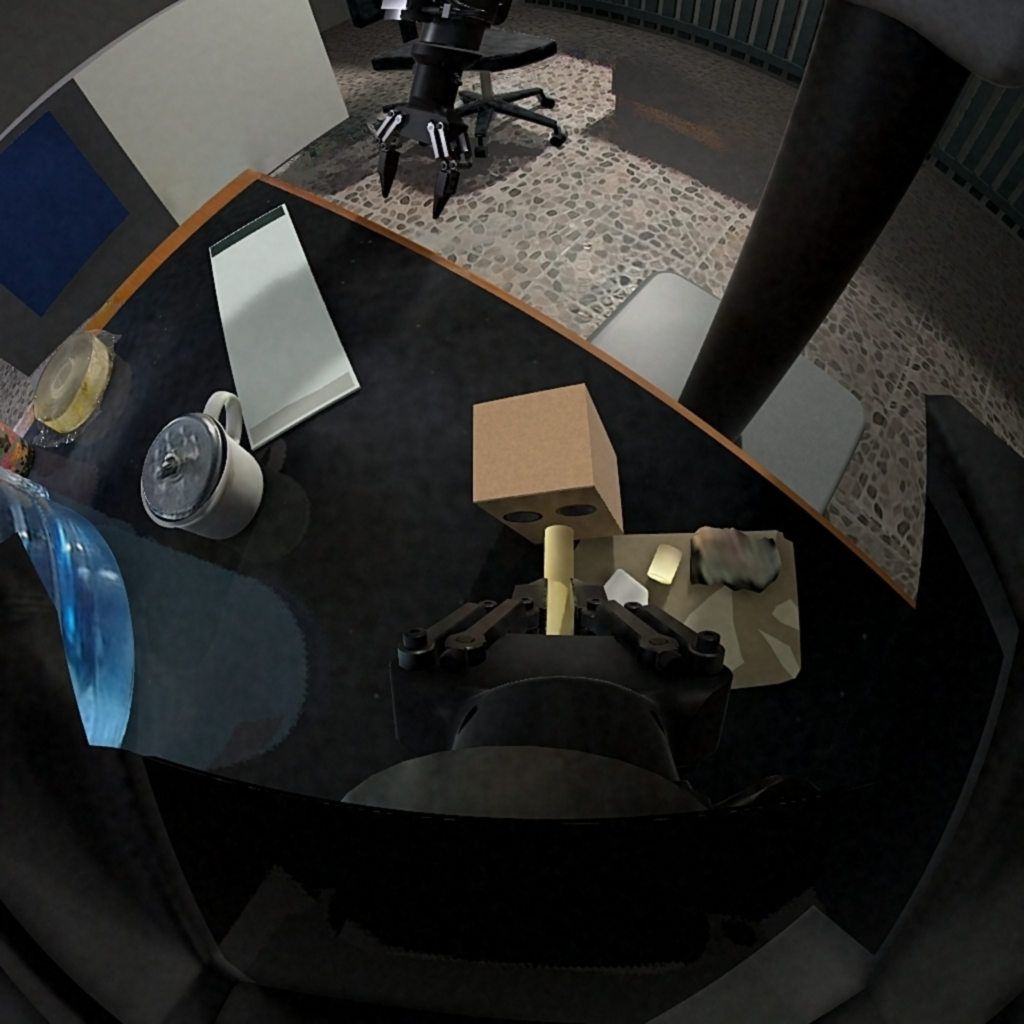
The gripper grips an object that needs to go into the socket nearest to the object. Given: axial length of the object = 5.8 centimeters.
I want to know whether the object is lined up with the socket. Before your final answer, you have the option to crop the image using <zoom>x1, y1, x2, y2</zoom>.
<zoom>490, 480, 650, 640</zoom>
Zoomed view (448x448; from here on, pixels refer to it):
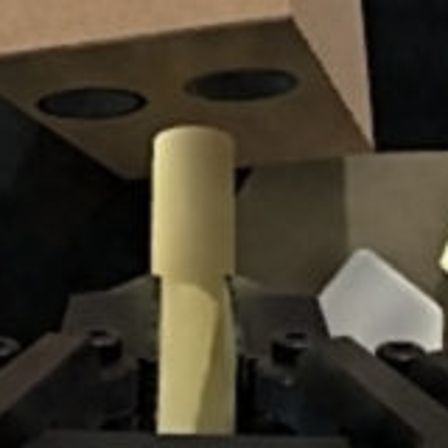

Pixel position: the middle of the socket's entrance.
(241, 85)

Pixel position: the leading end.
(193, 141)

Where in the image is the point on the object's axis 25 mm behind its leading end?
(192, 277)

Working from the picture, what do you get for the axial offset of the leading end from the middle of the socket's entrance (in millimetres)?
9.6

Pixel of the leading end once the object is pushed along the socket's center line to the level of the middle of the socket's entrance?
(191, 88)

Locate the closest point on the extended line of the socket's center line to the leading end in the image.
(244, 138)

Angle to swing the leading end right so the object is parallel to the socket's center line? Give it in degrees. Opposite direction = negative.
-3

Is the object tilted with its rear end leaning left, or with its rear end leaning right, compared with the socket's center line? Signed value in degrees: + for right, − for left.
-3

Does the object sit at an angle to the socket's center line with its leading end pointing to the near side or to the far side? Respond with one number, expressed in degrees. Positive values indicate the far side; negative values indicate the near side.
+8

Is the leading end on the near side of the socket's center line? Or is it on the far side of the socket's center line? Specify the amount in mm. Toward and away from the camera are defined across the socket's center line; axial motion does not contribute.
0.2 mm to the far side
